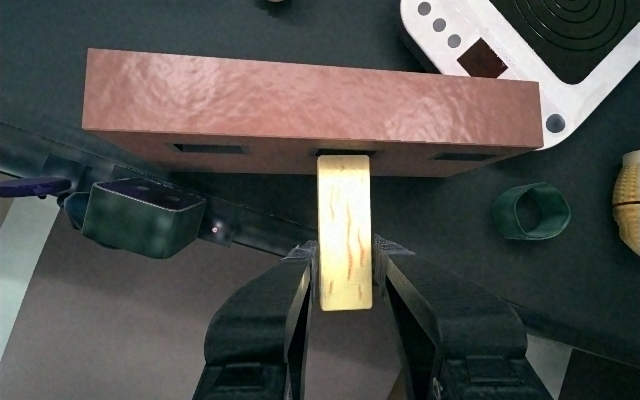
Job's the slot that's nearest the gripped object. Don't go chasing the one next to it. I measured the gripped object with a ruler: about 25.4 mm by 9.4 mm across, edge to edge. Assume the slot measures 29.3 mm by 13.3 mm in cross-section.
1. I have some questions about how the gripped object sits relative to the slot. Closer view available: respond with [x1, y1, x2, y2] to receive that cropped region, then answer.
[200, 60, 490, 350]
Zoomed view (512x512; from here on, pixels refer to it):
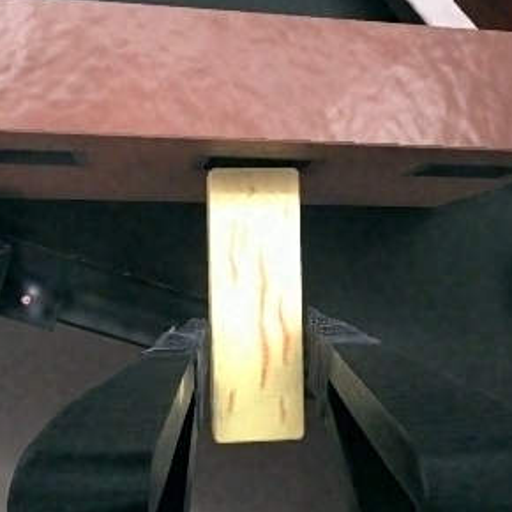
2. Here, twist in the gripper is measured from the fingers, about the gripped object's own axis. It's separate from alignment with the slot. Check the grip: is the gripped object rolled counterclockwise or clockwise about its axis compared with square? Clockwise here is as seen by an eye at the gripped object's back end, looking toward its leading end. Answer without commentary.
Clockwise
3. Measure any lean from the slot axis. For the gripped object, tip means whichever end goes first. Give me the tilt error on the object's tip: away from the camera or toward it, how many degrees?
Toward the camera, 5°
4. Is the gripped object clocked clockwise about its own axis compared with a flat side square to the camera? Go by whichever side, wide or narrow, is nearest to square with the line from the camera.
Yes
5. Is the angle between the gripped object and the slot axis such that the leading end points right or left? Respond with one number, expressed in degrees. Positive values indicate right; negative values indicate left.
0
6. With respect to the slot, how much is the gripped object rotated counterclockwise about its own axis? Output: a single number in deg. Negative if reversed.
4
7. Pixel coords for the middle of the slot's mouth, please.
[256, 165]
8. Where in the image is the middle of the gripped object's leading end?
[251, 170]
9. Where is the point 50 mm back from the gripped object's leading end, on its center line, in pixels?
[255, 345]
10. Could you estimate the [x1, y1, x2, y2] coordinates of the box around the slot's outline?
[202, 157, 314, 172]
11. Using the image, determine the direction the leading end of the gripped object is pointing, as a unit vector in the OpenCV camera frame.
[-0.02, -1.00, 0.01]
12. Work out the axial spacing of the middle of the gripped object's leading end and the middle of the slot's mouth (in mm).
1.3 mm
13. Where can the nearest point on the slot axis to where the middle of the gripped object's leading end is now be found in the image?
[256, 169]
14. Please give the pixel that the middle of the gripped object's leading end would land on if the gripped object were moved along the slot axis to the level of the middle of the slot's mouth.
[251, 165]
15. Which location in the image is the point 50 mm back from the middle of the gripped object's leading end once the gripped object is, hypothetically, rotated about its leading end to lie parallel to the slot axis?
[253, 348]
